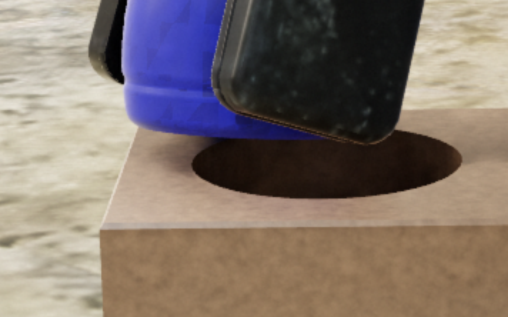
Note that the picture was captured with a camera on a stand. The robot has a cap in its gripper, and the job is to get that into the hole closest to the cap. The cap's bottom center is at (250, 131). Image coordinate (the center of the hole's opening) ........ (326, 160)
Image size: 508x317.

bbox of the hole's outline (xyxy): [191, 125, 461, 198]
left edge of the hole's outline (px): (191, 163)
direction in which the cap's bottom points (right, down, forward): [-0.02, 1.00, 0.08]
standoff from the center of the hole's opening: 3.2 mm
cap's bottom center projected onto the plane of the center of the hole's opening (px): (251, 156)
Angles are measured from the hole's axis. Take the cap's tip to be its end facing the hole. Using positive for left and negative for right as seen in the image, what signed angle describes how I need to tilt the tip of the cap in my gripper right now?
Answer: -3.0°
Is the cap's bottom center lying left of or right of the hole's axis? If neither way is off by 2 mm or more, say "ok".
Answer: left
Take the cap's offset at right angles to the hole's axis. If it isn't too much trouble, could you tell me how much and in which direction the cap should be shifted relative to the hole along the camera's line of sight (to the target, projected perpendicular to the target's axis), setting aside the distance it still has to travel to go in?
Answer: 2.6 mm toward the camera
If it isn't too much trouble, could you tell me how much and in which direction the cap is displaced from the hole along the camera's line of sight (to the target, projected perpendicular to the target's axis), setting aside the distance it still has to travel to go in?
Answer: 2.6 mm away from the camera
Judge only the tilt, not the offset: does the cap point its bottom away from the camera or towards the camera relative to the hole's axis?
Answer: towards
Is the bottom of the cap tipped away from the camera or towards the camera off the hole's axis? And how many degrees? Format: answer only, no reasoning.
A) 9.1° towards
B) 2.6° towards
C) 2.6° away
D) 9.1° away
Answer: A
